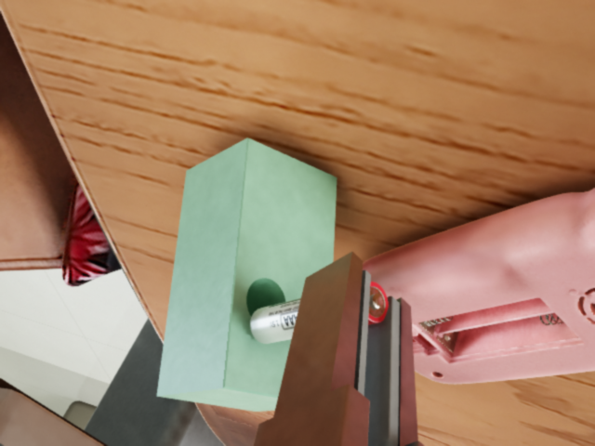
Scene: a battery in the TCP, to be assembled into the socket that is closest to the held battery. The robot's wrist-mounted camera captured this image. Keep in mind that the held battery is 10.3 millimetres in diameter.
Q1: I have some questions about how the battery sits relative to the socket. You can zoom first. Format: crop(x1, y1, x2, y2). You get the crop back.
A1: crop(200, 250, 360, 410)
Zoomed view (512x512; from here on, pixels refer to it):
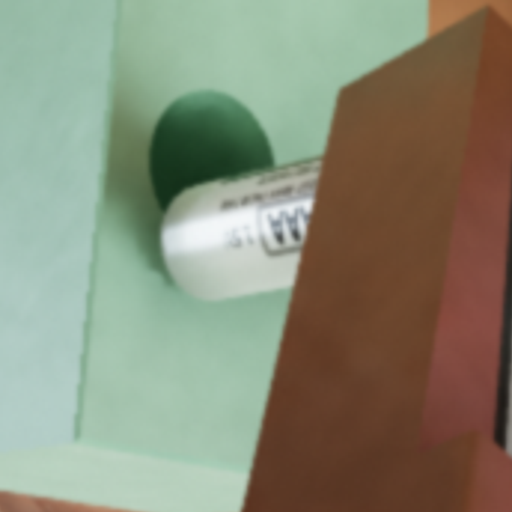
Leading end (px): [203, 243]
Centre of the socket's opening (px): [214, 169]
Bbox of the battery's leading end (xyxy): [157, 186, 247, 301]
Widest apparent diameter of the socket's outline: 162 px
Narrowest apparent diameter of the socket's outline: 124 px
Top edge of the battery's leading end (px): [190, 187]
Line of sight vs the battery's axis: 40 degrees
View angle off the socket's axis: 40 degrees
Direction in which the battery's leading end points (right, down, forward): [-0.66, 0.24, 0.71]
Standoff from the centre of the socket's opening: 0.001 m
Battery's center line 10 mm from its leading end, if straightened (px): [275, 228]
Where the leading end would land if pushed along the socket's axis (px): [194, 245]

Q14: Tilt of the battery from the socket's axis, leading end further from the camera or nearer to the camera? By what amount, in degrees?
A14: 0 degrees

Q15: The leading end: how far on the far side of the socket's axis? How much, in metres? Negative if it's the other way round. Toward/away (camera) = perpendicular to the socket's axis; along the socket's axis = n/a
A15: -0.004

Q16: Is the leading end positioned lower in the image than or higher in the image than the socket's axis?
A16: Lower

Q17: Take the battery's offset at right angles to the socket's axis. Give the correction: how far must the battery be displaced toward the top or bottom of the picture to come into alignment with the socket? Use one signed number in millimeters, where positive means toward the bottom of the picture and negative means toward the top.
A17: -6 mm
